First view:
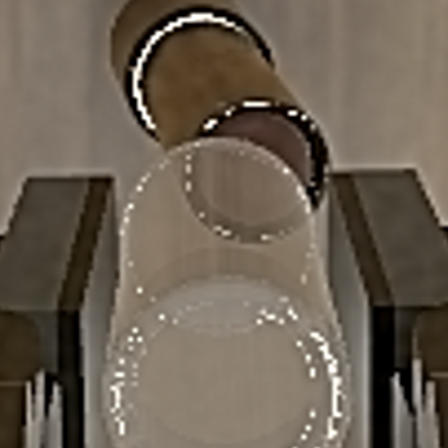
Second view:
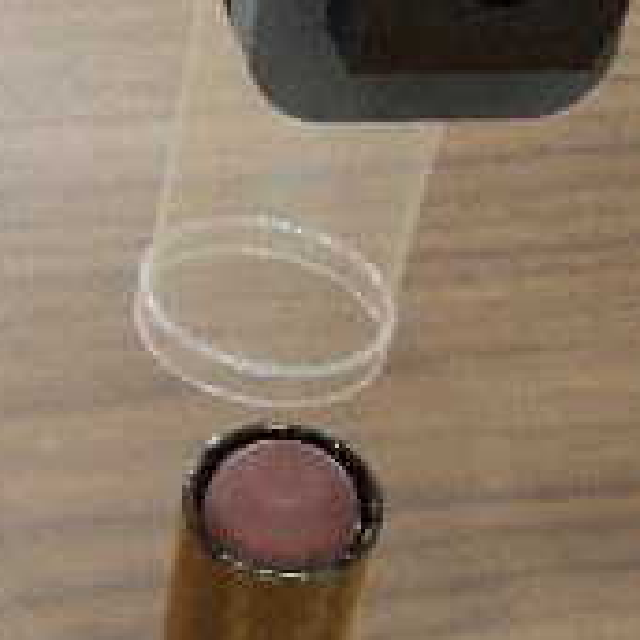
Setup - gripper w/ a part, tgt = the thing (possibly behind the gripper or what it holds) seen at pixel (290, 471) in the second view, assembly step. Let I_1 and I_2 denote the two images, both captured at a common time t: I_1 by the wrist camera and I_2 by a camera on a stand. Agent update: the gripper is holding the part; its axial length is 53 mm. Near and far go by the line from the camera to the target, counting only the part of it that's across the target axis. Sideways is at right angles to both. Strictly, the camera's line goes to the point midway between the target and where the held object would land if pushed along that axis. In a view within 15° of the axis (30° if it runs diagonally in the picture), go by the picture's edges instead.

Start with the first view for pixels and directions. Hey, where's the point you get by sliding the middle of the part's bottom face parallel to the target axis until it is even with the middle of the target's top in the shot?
(203, 203)
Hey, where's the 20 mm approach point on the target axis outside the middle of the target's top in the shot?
(301, 243)
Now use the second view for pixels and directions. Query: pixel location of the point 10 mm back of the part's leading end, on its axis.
(288, 212)
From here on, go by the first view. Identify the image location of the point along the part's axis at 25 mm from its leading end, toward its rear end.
(222, 299)
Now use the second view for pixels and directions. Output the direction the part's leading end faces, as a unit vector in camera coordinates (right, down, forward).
[-0.25, 0.77, 0.59]
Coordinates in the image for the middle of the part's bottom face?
(261, 326)
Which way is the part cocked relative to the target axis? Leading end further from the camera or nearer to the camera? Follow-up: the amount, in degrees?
Nearer, 9°
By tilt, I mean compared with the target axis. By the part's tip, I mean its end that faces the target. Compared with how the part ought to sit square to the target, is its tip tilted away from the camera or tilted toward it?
Toward it
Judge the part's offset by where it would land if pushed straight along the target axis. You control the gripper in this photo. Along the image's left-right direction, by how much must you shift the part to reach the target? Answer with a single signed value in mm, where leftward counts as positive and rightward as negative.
-4 mm
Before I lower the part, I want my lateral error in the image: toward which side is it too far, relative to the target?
The left.
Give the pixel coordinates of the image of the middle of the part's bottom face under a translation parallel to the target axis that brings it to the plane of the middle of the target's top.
(246, 412)
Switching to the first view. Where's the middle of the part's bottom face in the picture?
(218, 232)
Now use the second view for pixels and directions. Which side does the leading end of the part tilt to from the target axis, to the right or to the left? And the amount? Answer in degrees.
Left, 2°
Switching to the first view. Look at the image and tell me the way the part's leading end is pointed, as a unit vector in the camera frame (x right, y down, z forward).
[0.00, -0.16, 0.99]
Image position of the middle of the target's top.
(262, 180)
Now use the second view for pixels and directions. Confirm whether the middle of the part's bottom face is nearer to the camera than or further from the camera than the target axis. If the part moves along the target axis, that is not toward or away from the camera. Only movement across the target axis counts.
Further
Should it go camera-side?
Yes.
